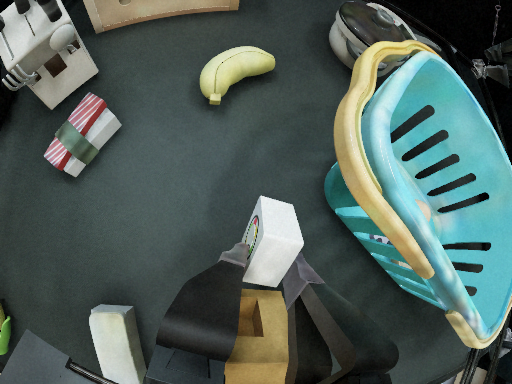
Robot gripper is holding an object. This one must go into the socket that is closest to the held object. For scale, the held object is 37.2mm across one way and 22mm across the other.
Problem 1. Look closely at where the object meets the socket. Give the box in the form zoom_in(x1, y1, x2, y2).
zoom_in(140, 150, 350, 360)
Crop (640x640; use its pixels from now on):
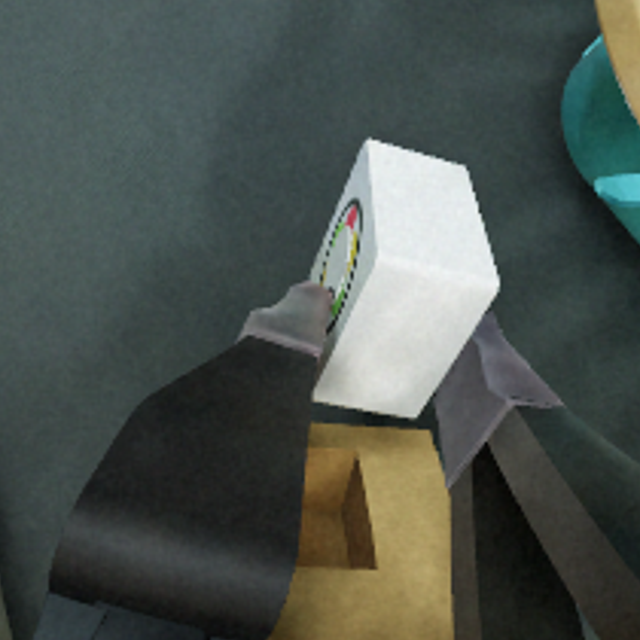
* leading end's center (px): [358, 343]
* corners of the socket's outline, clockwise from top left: [264, 442], [358, 450], [379, 569], [265, 564]
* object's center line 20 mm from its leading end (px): [392, 274]
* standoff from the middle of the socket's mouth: 36 mm
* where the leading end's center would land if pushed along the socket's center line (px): [329, 467]
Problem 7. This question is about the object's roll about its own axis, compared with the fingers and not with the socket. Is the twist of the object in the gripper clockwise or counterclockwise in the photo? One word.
counterclockwise
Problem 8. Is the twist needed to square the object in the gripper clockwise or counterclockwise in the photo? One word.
clockwise
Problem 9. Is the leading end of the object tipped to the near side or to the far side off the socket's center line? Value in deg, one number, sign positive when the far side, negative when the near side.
+12
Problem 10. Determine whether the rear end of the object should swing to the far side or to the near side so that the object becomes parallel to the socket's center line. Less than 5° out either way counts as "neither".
far side
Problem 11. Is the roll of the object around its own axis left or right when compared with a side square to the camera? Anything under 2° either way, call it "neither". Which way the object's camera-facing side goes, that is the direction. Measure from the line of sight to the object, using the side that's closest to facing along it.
right
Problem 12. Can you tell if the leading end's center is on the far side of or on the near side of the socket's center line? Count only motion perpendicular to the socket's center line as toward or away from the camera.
far side
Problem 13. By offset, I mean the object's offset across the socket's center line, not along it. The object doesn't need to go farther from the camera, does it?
No, it doesn't.
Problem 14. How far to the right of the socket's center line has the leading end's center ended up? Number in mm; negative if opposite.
+1
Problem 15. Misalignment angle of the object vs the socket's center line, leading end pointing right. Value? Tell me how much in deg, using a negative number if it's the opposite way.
-10
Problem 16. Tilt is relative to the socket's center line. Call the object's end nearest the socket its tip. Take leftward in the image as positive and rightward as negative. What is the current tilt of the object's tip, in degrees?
10°
